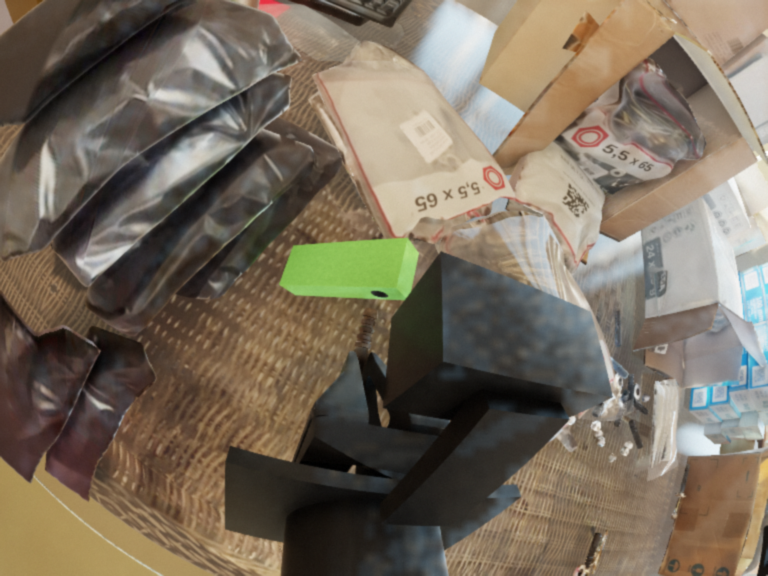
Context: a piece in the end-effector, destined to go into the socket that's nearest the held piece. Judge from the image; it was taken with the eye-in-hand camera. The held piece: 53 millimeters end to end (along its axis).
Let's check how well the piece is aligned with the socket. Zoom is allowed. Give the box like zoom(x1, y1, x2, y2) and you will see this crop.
zoom(320, 260, 430, 370)
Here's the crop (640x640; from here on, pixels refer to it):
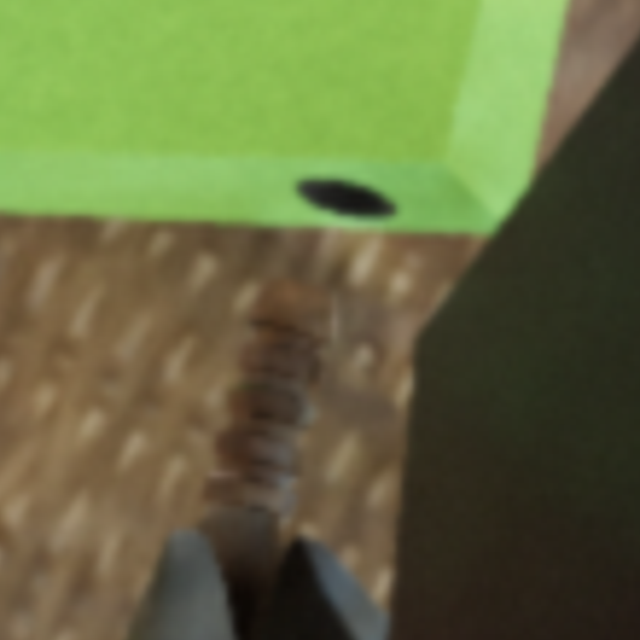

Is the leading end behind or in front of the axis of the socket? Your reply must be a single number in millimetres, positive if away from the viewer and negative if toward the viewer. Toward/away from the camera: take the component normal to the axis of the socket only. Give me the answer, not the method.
-9.5

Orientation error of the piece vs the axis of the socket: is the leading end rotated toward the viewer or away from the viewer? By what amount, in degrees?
Toward, 5.4°

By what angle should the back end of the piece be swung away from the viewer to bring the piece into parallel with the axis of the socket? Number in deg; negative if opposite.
-5.4

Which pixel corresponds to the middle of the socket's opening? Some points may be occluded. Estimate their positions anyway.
(345, 199)

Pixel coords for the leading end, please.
(301, 285)

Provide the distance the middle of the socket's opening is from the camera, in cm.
21.2 cm

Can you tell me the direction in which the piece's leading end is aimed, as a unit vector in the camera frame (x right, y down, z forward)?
[0.23, -0.94, 0.26]

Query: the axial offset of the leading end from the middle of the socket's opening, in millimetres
13.6 mm

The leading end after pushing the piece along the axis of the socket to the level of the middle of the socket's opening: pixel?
(331, 164)
